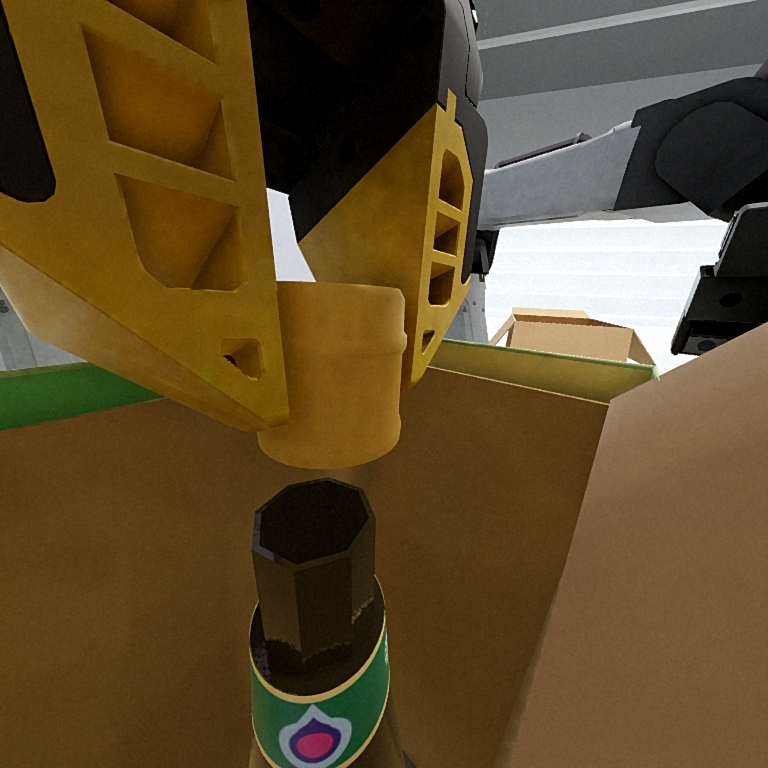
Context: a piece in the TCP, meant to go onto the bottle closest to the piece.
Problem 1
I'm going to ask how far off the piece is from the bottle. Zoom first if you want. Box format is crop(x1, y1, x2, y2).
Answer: crop(60, 220, 480, 640)
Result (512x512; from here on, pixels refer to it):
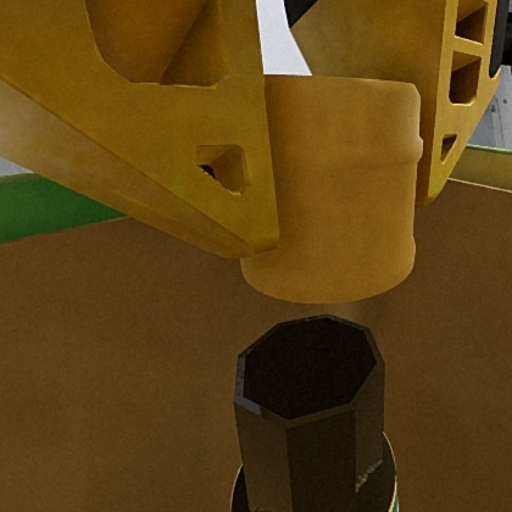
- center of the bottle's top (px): [310, 358]
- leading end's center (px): [331, 256]
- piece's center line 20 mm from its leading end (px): [330, 159]
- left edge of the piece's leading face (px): [242, 261]
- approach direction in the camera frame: [-0.04, 0.95, 0.31]
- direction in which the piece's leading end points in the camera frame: [-0.04, 0.96, 0.29]
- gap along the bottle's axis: 16.9 mm
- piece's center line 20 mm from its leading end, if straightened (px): [329, 159]
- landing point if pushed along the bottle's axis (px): [333, 325]
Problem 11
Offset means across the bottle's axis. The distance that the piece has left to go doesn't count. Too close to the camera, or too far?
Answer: Too far.
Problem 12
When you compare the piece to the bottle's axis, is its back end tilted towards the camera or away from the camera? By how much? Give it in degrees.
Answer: 1.2° away
